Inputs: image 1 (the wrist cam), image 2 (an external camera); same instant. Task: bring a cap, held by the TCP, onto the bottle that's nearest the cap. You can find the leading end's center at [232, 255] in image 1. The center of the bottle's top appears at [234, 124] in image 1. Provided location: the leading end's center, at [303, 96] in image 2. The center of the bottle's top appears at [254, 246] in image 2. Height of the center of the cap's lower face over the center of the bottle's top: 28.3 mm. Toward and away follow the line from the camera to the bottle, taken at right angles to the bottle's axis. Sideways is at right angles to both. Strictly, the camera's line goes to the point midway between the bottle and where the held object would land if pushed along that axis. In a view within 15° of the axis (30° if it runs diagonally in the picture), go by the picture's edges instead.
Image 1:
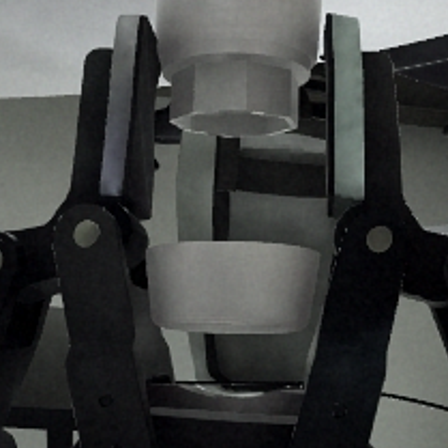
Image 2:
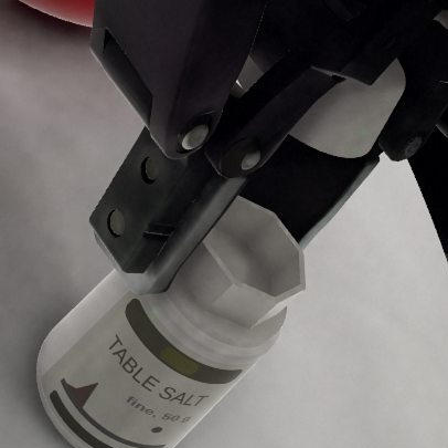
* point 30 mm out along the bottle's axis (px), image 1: [230, 264]
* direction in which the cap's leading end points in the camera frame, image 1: [0.03, -0.93, 0.37]
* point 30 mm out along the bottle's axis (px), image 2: [345, 154]
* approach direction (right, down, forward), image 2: [-0.51, 0.52, 0.68]
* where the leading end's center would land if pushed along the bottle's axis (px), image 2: [224, 186]
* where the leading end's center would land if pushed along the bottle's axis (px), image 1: [236, 107]

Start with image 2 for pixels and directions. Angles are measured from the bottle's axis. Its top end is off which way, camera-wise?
Away from the camera.

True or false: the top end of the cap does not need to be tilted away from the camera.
True

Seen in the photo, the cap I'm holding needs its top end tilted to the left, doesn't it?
No

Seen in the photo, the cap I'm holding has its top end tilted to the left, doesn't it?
Yes

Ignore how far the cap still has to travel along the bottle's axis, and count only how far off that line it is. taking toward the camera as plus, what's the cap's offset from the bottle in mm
-8 mm
